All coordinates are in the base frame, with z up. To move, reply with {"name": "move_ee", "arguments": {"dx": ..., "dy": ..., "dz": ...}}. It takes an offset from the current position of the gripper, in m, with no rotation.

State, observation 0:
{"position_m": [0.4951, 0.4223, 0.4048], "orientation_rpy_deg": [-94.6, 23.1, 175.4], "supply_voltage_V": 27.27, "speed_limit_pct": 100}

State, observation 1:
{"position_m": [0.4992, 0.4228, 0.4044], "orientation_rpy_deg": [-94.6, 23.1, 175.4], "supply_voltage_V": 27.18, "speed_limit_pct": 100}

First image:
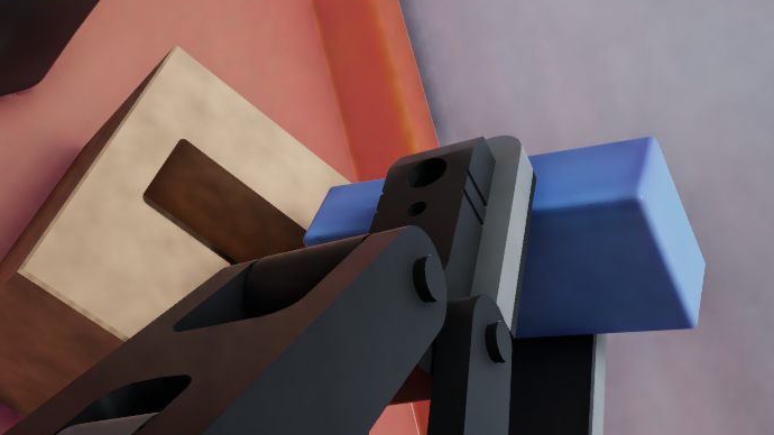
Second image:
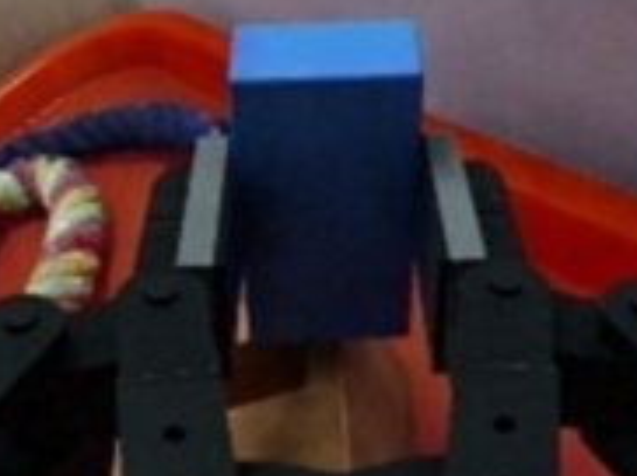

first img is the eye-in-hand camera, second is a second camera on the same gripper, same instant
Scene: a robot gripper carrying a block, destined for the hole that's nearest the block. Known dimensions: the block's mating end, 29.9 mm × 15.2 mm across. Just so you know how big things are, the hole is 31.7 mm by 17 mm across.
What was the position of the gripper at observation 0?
[0.4951, 0.4223, 0.4048]
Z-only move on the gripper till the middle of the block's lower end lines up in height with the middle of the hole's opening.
{"name": "move_ee", "arguments": {"dx": 0.0000, "dy": 0.0000, "dz": -0.0059}}
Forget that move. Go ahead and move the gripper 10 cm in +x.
{"name": "move_ee", "arguments": {"dx": 0.1000, "dy": 0.0000, "dz": 0.0000}}
